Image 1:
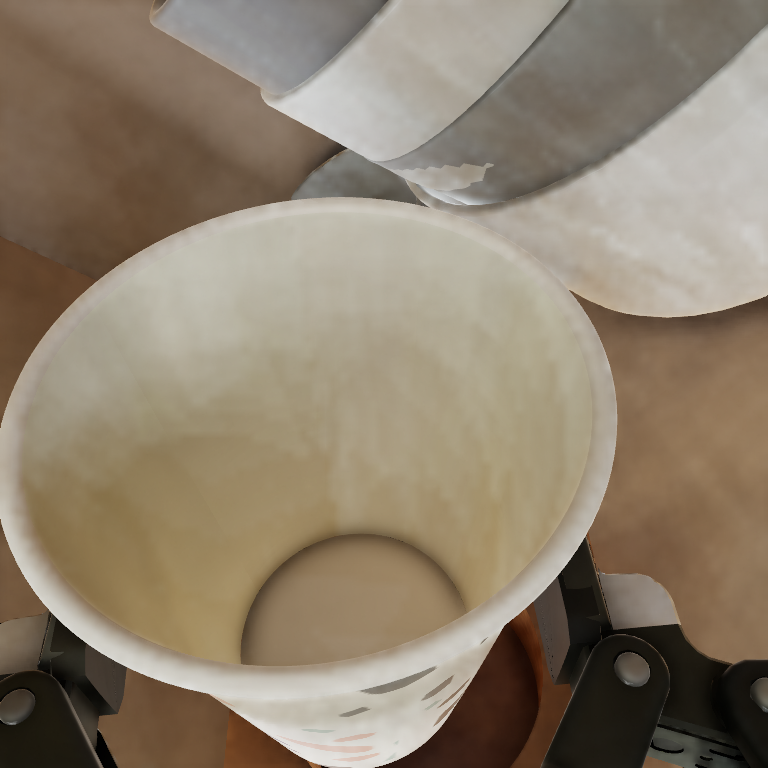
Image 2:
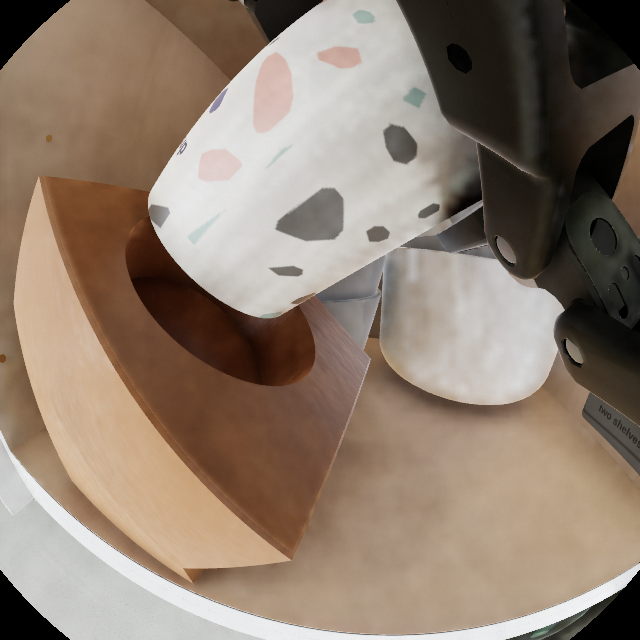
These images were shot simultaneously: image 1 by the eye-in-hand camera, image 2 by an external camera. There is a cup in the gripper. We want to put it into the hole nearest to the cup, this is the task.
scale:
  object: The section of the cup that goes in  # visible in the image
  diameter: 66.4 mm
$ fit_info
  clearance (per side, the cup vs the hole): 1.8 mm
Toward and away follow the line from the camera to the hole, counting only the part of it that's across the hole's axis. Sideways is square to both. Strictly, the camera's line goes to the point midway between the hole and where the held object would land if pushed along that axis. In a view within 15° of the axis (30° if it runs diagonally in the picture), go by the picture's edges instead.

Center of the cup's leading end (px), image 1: [356, 645]
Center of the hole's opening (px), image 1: [410, 663]
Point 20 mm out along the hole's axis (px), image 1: [401, 638]
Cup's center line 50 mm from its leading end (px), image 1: [343, 562]
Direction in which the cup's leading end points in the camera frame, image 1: [0.03, 0.64, 0.76]
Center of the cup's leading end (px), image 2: [225, 243]
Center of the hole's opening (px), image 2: [232, 286]
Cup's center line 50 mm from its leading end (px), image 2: [347, 138]
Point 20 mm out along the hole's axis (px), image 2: [274, 238]
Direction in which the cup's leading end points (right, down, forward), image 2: [-0.77, 0.55, 0.32]
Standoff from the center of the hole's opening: 5.9 mm
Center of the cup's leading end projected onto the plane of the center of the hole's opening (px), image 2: [215, 256]
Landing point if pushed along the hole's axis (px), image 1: [360, 653]
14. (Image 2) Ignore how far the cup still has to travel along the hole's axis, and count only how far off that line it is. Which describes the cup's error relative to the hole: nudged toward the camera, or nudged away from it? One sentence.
It's nudged away from the camera.
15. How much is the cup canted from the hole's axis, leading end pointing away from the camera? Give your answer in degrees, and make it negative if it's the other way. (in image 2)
2
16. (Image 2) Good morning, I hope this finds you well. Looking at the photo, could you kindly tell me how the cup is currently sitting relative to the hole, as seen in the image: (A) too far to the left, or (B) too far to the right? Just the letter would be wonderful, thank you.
A
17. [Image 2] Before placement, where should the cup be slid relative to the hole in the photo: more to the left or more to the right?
It should be slid more to the right.
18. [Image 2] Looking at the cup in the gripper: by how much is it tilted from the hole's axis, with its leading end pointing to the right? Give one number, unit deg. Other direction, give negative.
-6
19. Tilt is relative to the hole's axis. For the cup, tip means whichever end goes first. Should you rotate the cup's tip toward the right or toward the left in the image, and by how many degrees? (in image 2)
Toward the right, 6°
